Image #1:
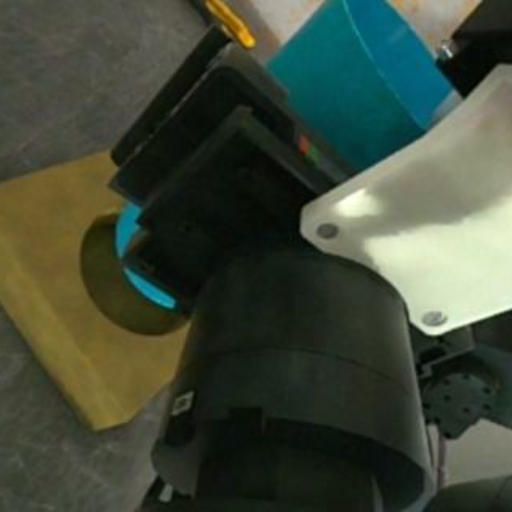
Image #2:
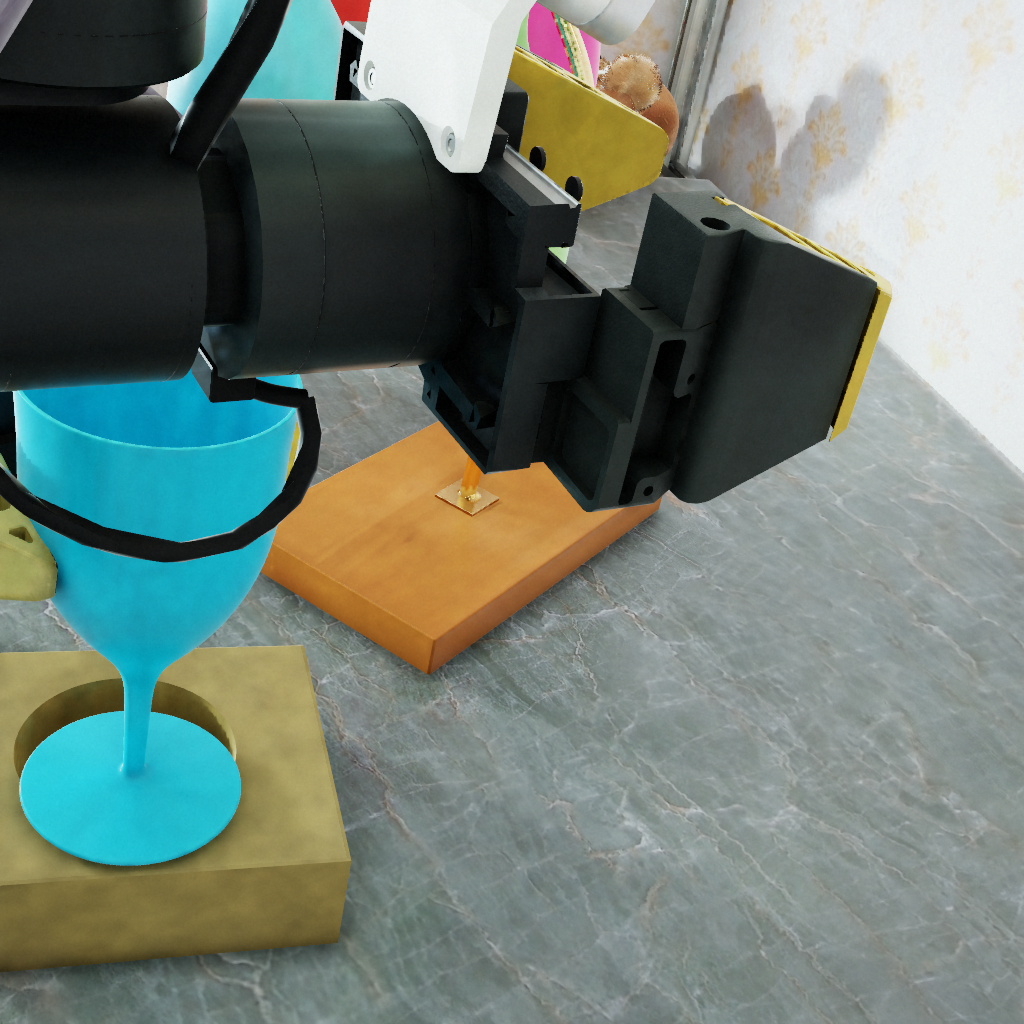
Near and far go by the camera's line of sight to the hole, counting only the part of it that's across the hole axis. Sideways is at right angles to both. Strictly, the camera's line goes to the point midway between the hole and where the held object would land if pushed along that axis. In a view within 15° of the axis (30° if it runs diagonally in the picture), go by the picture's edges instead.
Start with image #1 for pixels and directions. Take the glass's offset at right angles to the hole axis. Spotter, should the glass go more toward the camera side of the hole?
Yes
